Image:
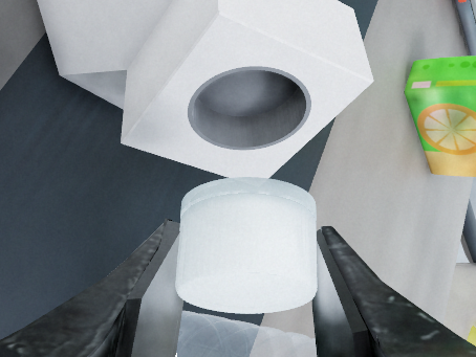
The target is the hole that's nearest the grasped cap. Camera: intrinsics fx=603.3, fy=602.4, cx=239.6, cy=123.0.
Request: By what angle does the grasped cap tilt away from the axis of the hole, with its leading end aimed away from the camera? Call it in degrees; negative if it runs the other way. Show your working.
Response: Leading end at [248, 208]
20 mm back along its center line: [246, 291]
If it were straight, that would be at [254, 286]
The difference has a component of 5.6 px farther from the camera
At about 2.03 px/mm, that's 5.6 / 2.03 = 2.8 mm
Its back end leans asin(2.8 / 20) = 8° that way, so its leading end points closer to the camera
Answer: -8
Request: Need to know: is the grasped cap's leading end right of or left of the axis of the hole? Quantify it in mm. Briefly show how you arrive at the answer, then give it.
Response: Leading end at [248, 208], hole at [249, 111]
Gap along the axis ≈ 36.6 mm
Pushed straight in, it lands at [239, 95]
Its miss has a component of 8.7 px left
Scale that way ≈ 3.57 px/mm
Offset = 8.7 / 3.57 = 2.4 mm
Answer: 2.4 mm left
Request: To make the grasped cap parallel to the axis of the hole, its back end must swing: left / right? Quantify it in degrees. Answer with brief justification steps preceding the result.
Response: Leading end at [248, 208]
20 mm back along its center line: [246, 291]
If it were straight, that would be at [254, 286]
The difference has a component of 8.6 px left
At about 4.6 px/mm, that's 8.6 / 4.6 = 1.9 mm
Its back end leans asin(1.9 / 20) = 5° that way, so its leading end points right
Answer: 5 degrees right
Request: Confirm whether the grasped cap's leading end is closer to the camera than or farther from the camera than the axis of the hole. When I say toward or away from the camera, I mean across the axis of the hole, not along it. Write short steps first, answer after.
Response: Leading end at [248, 208], hole at [249, 111]
Gap along the axis ≈ 36.6 mm
Pushed straight in, it lands at [239, 95]
Its miss has a component of 16.5 px closer to the camera
Scale that way ≈ 2.4 px/mm
Offset = 16.5 / 2.4 = 6.9 mm
Answer: closer
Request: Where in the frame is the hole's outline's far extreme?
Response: [252, 147]
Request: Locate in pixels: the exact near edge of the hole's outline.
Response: [246, 70]
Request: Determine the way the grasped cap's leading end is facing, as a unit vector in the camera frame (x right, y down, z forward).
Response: [0.03, -0.85, 0.53]
